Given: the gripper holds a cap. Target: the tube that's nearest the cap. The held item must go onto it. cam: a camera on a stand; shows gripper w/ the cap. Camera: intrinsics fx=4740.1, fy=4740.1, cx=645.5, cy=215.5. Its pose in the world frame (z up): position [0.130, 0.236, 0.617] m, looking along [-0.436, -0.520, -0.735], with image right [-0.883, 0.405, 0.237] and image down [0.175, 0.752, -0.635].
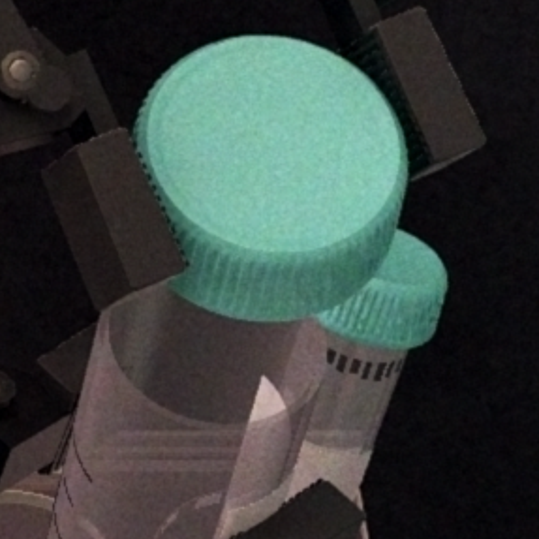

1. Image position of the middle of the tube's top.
(214, 338)
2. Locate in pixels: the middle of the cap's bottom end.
(259, 202)
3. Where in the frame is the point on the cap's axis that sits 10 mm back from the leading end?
(269, 159)
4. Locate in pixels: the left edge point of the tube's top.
(101, 308)
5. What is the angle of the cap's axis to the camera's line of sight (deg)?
32°
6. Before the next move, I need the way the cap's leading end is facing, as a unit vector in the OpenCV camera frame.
[-0.20, 0.52, 0.83]
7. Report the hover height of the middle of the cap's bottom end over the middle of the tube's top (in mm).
6 mm
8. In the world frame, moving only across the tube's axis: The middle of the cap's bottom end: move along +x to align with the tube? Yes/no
yes
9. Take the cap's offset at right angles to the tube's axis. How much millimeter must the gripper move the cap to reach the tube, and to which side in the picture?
1 mm to the left
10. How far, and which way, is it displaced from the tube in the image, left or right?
1 mm right
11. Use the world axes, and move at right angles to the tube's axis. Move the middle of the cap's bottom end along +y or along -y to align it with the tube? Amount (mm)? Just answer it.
+y, 14 mm
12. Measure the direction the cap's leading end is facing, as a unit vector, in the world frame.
[-0.10, -0.12, -0.99]
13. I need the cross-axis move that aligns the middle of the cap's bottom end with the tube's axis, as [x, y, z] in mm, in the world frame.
[10.5, 14.5, 0.0]
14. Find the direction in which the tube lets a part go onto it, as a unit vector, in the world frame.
[0.00, 0.00, -1.00]
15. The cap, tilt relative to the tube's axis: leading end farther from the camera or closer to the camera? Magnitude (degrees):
farther, 9°
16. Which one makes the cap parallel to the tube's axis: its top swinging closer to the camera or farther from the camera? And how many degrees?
farther, 9°
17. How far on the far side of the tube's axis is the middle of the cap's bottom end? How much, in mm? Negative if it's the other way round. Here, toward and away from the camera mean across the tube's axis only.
18
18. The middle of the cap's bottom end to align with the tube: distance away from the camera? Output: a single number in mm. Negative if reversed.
-18
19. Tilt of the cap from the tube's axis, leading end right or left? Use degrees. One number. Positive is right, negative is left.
1
